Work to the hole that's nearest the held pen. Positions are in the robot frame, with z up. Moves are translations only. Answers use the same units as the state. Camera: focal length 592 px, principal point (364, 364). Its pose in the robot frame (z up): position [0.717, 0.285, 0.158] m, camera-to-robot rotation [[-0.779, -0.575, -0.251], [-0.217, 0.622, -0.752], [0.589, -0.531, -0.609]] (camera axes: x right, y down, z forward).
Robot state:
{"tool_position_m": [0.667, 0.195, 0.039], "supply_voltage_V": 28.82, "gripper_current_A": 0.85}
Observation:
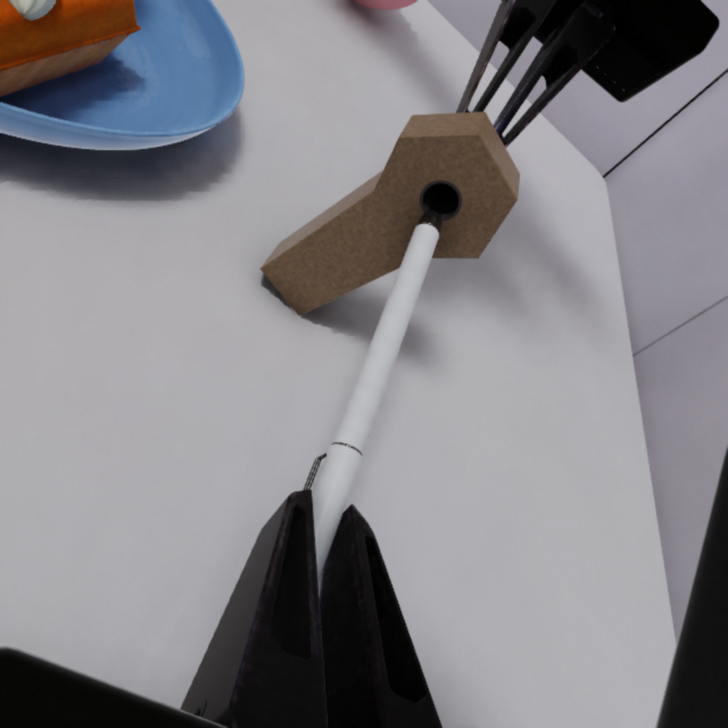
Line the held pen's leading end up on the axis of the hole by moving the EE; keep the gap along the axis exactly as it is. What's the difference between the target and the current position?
[0.001, 0.000, 0.003]
